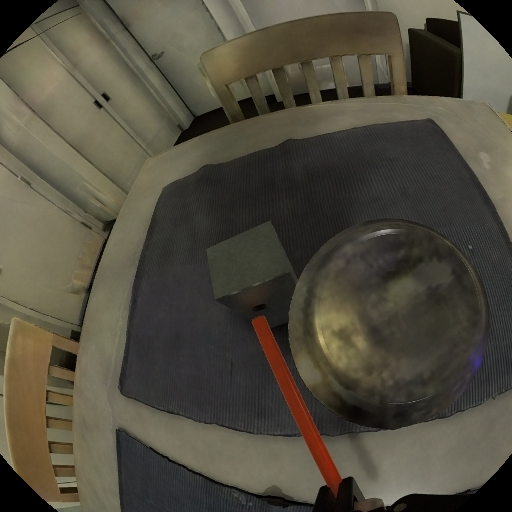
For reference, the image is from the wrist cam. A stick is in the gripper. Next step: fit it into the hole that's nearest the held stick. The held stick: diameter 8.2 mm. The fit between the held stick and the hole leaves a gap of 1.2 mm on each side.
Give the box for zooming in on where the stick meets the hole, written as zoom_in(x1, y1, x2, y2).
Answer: zoom_in(210, 290, 310, 390)
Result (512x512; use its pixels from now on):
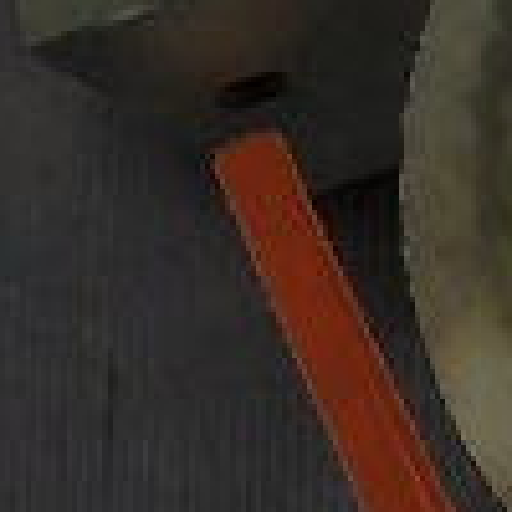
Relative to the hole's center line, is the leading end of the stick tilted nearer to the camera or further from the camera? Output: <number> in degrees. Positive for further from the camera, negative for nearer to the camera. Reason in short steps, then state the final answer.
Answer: If it were straight, the stick would be seen about 74° from end-on
It's seen about 70° from end-on
Its back end leans 74 - 70 = 4° nearer to the camera, so its leading end points further from the camera
So: 4
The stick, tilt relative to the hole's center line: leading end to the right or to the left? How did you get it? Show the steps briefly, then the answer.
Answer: Leading end at (246, 149)
30 mm back along its center line: (353, 392)
If it were straight, that would be at (319, 405)
The difference has a component of 36.4 px to the right
At about 9.65 px/mm, that's 36.4 / 9.65 = 3.8 mm
Its back end leans asin(3.8 / 30) = 7° that way, so its leading end points to the left
So: left
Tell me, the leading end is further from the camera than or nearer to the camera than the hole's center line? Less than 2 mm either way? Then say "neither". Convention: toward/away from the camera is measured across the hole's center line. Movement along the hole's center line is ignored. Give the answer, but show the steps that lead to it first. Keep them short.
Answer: Leading end at (246, 149), hole at (252, 91)
Gap along the axis ≈ 6.4 mm
Pushed straight in, it lands at (231, 97)
Its miss has a component of 0.7 px further from the camera
Scale that way ≈ 2.8 px/mm
Offset = 0.7 / 2.8 = 0.2 mm
So: neither
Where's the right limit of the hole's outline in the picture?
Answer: (297, 78)
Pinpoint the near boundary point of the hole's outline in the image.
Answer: (249, 76)
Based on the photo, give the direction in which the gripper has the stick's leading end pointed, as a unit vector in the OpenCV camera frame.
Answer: [-0.37, -0.74, 0.57]
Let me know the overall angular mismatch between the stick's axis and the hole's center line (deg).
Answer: 8
